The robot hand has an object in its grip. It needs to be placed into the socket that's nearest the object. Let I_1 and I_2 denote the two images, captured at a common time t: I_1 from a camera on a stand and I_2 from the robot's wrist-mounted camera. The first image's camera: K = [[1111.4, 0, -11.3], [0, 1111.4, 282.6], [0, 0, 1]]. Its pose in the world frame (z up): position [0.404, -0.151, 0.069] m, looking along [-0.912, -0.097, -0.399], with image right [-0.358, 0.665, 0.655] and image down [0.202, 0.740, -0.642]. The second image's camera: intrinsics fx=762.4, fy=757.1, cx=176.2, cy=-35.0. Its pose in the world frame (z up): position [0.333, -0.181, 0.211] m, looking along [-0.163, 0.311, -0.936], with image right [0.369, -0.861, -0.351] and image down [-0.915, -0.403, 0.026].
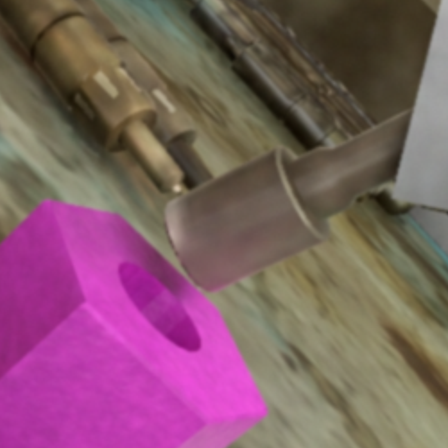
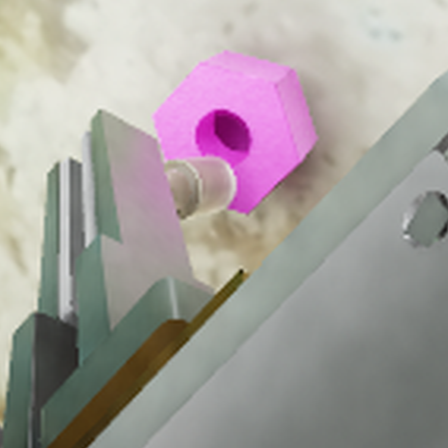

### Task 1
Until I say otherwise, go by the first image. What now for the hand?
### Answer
Tilt the object's tail end 15 degrees toward the top of the picture and 5 degrees further from the camera, pivoting on its leading end. Move the object 3.1 mm toward the bottom of the picture and 9.8 mm nearer to the camera. Then guide it straight in.
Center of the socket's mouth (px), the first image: (159, 306)
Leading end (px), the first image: (190, 247)
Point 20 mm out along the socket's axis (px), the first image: (276, 203)
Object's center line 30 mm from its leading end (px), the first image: (399, 145)
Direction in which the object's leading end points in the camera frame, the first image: [-0.77, 0.40, 0.49]
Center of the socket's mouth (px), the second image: (222, 138)
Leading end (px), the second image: (212, 183)
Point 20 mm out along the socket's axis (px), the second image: (197, 158)
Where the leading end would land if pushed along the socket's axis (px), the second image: (218, 177)
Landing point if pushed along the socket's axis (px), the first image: (160, 274)
